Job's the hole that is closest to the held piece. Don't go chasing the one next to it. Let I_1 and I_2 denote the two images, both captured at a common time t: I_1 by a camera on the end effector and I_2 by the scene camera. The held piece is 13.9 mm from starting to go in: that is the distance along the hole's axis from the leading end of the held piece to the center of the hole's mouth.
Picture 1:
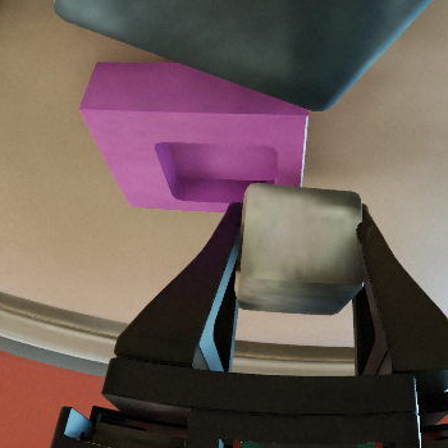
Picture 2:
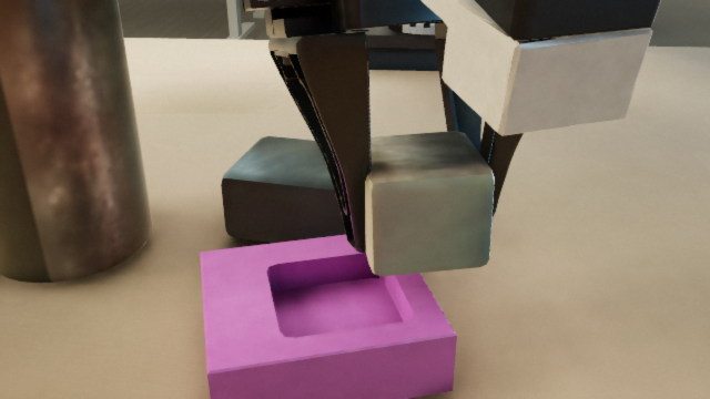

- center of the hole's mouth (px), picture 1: (219, 176)
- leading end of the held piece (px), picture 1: (297, 210)
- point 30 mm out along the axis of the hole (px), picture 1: (212, 247)
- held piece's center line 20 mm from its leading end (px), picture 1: (295, 260)
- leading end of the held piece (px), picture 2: (420, 245)
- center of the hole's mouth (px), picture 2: (336, 290)
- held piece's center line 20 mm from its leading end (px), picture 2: (420, 194)
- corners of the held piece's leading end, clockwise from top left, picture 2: (359, 224), (459, 215), (489, 269), (373, 280)
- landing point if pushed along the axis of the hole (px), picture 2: (418, 279)
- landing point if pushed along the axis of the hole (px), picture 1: (297, 178)

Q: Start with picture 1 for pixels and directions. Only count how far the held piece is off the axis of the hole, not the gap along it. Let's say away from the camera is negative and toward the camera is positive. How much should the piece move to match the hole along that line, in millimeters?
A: -2 mm

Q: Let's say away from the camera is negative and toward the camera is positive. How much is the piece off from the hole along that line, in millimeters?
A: +2 mm

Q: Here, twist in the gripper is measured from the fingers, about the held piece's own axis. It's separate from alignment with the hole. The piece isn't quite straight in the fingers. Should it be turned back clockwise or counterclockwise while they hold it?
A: It should be turned back counterclockwise, 8.3 degrees.

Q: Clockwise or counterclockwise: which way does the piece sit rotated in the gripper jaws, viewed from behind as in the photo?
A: Clockwise

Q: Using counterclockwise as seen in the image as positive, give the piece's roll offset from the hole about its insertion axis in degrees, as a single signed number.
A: -6.4

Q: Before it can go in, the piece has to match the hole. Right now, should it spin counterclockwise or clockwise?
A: counterclockwise

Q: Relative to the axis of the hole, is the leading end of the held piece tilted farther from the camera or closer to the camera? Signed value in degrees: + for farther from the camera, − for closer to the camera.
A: 0.8

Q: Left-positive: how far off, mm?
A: -30 mm

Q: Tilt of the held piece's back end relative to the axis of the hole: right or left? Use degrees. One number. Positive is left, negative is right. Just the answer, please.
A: 1.6

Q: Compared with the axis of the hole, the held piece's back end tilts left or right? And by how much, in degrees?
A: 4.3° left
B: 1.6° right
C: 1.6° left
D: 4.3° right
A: C
